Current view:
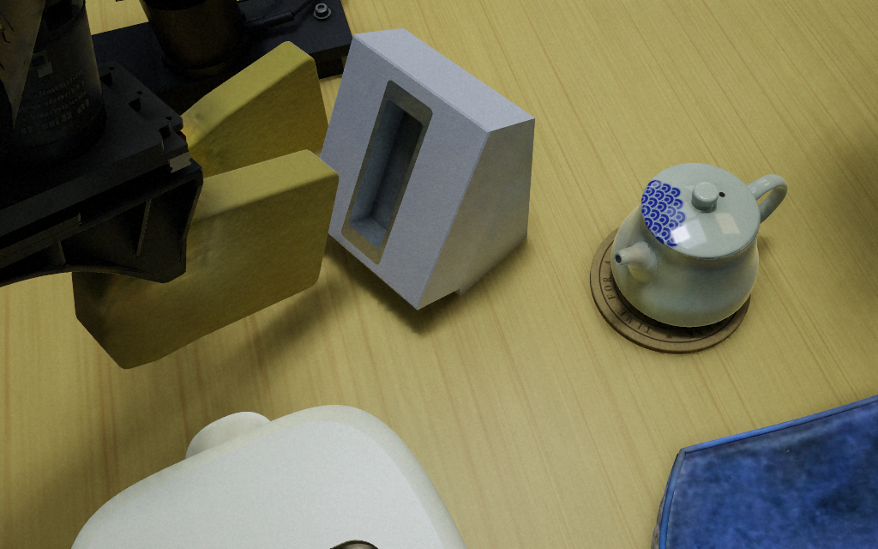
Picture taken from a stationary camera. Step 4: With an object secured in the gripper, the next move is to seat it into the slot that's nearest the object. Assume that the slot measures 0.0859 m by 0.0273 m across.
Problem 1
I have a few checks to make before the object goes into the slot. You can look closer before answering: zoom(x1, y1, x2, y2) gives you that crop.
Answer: zoom(70, 0, 590, 520)
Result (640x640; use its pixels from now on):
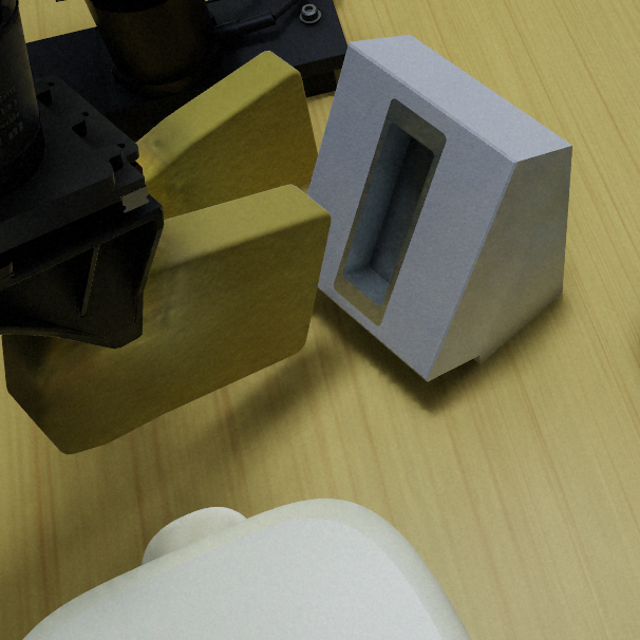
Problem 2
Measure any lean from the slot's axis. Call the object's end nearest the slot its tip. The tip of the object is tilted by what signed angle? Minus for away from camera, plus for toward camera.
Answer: +4°
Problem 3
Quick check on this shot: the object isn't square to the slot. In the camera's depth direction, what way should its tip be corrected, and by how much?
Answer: Away from the camera, 4°
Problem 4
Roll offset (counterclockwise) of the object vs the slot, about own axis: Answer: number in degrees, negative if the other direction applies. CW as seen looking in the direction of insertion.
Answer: 1
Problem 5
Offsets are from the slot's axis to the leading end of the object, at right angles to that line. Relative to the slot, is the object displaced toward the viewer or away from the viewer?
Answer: Away from the viewer
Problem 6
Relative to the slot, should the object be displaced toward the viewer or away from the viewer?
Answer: Toward the viewer
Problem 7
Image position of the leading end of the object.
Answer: (302, 269)
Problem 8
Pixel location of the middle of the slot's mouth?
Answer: (385, 218)
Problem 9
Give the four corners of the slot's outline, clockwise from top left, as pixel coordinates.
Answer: (390, 120), (435, 153), (380, 307), (342, 275)
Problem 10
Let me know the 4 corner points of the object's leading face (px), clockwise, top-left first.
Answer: (297, 184), (334, 214), (306, 346), (273, 317)
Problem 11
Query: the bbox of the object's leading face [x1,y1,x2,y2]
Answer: [273, 184, 334, 346]
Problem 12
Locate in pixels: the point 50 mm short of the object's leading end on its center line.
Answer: (212, 304)
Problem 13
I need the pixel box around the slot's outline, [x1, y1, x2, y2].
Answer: [342, 120, 435, 307]
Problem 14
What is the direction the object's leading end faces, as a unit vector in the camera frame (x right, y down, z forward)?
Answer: [0.66, -0.35, 0.67]
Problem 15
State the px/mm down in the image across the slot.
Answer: 2.2
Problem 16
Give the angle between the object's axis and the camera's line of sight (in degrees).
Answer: 54 degrees
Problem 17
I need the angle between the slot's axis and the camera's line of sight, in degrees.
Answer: 45 degrees
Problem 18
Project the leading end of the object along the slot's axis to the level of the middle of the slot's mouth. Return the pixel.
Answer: (346, 253)
